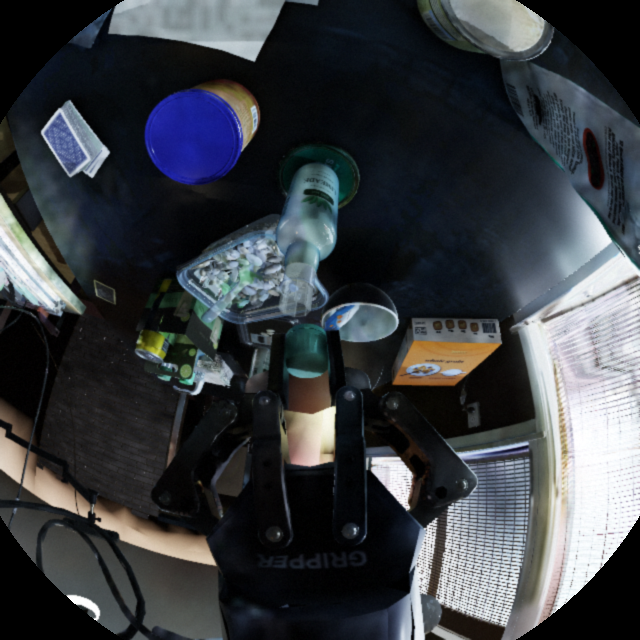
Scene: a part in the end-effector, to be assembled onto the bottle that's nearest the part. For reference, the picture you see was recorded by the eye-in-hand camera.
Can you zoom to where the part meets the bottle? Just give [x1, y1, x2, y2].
[250, 270, 360, 380]
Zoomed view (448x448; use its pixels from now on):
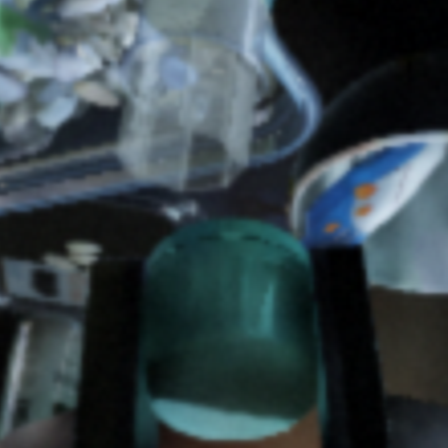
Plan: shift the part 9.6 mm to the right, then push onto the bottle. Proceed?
No. That move goes the wrong way. Tilt the part's rear end 5 degrees to the left and 16 degrees further from the camera, pivoting on its leading end. Move the part 9.6 mm to the left. Then push it straight on.
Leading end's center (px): (229, 276)
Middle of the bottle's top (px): (180, 159)
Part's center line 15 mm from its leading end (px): (231, 358)
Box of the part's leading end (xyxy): [144, 217, 313, 330]
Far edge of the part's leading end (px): (222, 330)
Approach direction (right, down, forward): [0.08, -0.86, 0.50]
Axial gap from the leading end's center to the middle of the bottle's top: 19.0 mm
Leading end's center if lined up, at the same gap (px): (164, 268)
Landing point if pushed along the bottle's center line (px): (241, 167)
